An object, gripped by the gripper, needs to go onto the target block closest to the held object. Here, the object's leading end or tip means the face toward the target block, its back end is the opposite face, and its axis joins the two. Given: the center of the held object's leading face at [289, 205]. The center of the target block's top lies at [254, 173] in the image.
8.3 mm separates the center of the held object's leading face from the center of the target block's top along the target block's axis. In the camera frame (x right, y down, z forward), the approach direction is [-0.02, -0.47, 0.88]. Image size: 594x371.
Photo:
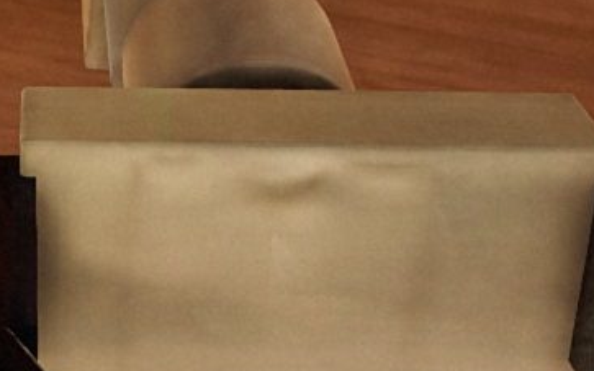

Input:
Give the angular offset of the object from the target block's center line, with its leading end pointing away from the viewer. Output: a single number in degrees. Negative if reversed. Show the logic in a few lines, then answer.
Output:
Leading end at [289, 205]
10 mm back along its center line: [302, 247]
If it were straight, that would be at [302, 253]
The difference has a component of 6.0 px toward the viewer
At about 7.86 px/mm, that's 6.0 / 7.86 = 0.8 mm
Its back end leans asin(0.8 / 10) = 5° that way, so its leading end points away from the viewer
Final answer: 5
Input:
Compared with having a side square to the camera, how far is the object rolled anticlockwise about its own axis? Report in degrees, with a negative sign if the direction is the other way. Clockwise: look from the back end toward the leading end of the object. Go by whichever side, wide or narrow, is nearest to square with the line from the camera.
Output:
-20
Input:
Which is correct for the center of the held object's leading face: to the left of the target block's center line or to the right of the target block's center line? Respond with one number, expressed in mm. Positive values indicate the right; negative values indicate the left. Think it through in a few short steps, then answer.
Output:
Leading end at [289, 205], target block at [254, 173]
Gap along the axis ≈ 8.3 mm
Pushed straight on, it lands at [279, 168]
Its miss has a component of 26.1 px to the right
Scale that way ≈ 8.62 px/mm
Offset = 26.1 / 8.62 = 3.0 mm
Final answer: 3.0
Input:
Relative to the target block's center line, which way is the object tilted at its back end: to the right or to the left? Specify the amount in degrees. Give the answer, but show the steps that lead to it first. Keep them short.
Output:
Leading end at [289, 205]
10 mm back along its center line: [302, 247]
If it were straight, that would be at [302, 253]
The difference has a component of 1.9 px to the right
At about 9.47 px/mm, that's 1.9 / 9.47 = 0.2 mm
Its back end leans asin(0.2 / 10) = 1° that way, so its leading end points to the left
Final answer: 1° right
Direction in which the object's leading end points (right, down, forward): [-0.02, -0.40, 0.92]
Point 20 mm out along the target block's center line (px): [276, 267]
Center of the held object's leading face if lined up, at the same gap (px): [262, 210]
